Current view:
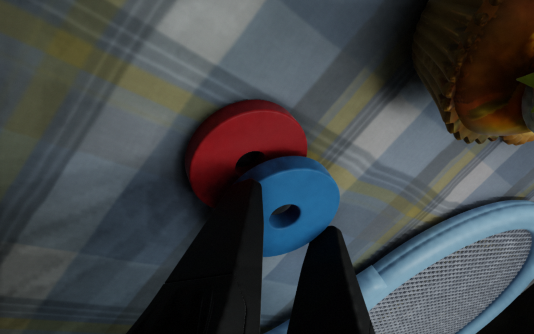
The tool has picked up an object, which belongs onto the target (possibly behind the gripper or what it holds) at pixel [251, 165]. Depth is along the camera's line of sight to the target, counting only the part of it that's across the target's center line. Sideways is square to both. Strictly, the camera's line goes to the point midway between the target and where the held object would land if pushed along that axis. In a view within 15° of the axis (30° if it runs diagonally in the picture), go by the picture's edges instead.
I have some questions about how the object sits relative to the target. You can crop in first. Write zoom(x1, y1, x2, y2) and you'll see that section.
zoom(140, 50, 370, 280)
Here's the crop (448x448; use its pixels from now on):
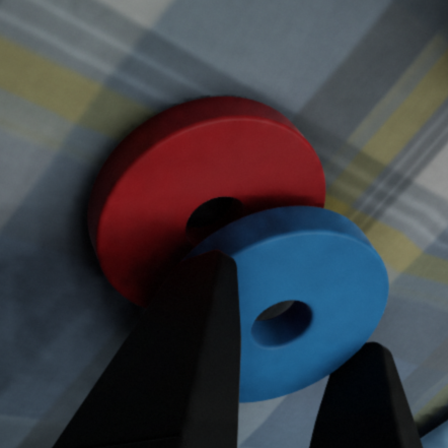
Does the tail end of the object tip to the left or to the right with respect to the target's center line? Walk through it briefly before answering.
Leading end at (268, 296)
10 mm back along its center line: (286, 333)
If it were straight, that would be at (289, 332)
The difference has a component of 3.2 px to the left
At about 5.46 px/mm, that's 3.2 / 5.46 = 0.6 mm
Its tail end leans asin(0.6 / 10) = 3° that way, so its leading end points to the right
Answer: left
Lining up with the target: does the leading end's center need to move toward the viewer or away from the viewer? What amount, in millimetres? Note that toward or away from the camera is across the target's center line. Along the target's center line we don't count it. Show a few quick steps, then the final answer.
Leading end at (268, 296), target at (217, 225)
Gap along the axis ≈ 5.0 mm
Pushed straight on, it lands at (258, 279)
Its miss has a component of 67.3 px away from the viewer
Scale that way ≈ 3.69 px/mm
Offset = 67.3 / 3.69 = 18.2 mm
Answer: toward, 18.2 mm
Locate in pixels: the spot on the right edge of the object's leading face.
(368, 242)
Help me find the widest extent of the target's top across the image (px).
246 px
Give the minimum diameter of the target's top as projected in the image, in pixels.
181 px
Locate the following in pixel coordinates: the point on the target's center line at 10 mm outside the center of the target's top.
(238, 259)
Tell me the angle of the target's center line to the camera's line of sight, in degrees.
43°
